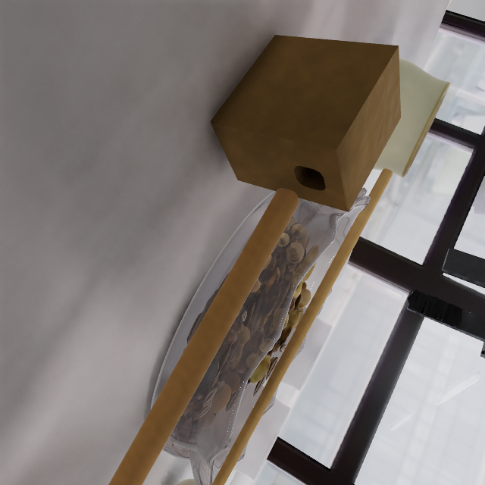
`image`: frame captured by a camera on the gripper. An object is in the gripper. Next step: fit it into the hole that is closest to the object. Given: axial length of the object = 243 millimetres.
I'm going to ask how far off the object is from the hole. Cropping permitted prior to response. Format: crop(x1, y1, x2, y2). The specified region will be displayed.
crop(210, 120, 360, 270)
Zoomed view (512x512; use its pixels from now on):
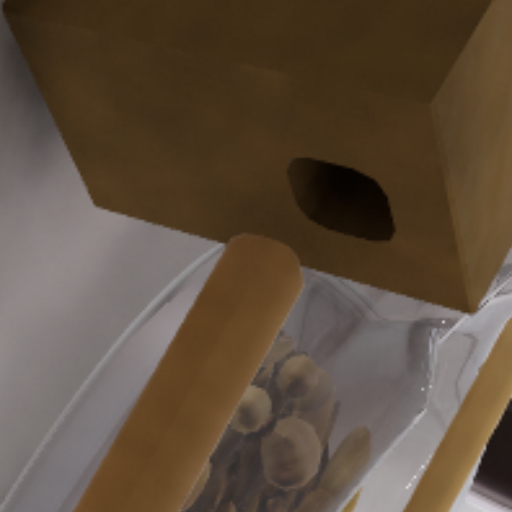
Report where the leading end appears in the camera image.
(272, 255)
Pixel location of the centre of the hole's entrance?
(340, 200)
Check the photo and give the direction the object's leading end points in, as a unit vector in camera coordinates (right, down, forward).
[0.48, -0.82, 0.31]
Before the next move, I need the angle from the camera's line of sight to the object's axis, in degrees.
64 degrees
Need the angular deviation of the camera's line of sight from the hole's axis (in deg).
59 degrees
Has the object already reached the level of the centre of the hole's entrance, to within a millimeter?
no
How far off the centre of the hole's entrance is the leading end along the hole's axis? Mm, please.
7.3 mm
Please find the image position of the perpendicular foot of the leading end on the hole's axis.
(303, 261)
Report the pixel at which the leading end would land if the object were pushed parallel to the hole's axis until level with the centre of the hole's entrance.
(309, 194)
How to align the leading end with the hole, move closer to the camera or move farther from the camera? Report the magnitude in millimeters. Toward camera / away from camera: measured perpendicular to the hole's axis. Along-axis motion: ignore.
closer, 2.0 mm
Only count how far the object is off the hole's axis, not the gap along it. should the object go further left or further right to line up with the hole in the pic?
further right
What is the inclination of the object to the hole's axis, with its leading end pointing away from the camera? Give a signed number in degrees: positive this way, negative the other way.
-2
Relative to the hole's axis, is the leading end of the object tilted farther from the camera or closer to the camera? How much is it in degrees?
closer, 2 degrees
